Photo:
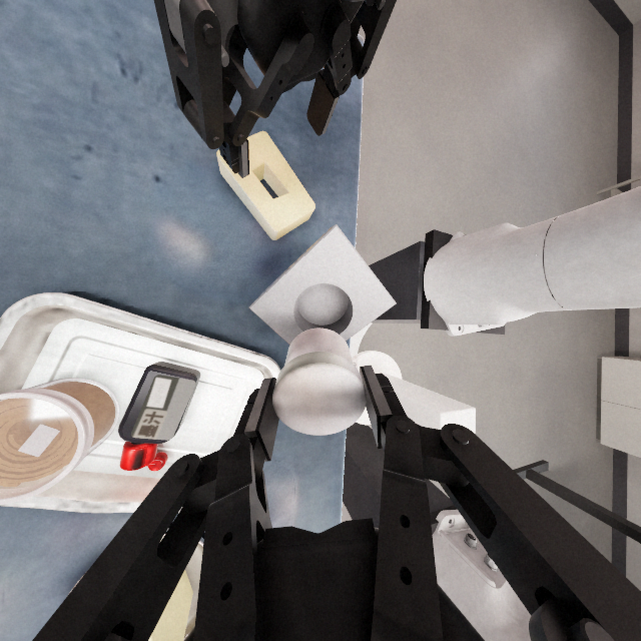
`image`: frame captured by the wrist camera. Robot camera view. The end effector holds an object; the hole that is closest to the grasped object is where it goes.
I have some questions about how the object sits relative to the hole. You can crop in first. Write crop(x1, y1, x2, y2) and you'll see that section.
crop(250, 220, 430, 400)
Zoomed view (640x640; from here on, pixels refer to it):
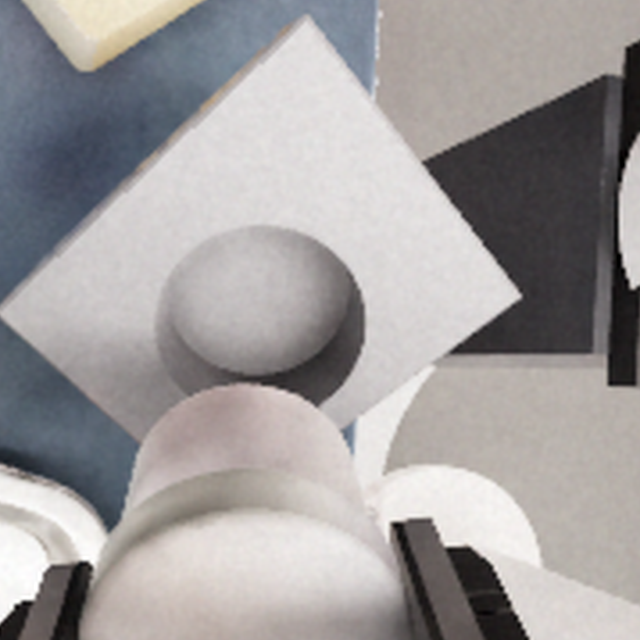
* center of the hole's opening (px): (260, 329)
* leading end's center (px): (244, 477)
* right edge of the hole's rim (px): (366, 325)
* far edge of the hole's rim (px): (263, 422)
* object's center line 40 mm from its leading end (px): (246, 611)
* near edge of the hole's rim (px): (257, 225)
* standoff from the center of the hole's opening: 34 mm
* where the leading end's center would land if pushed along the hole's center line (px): (243, 404)
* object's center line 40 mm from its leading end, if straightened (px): (245, 612)
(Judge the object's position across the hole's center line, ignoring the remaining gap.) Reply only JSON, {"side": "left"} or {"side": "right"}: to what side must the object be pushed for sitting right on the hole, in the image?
{"side": "right"}
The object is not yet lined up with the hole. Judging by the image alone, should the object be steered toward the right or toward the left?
Toward the right
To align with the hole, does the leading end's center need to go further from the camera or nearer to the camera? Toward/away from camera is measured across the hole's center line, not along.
nearer
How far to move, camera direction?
21 mm toward the camera.
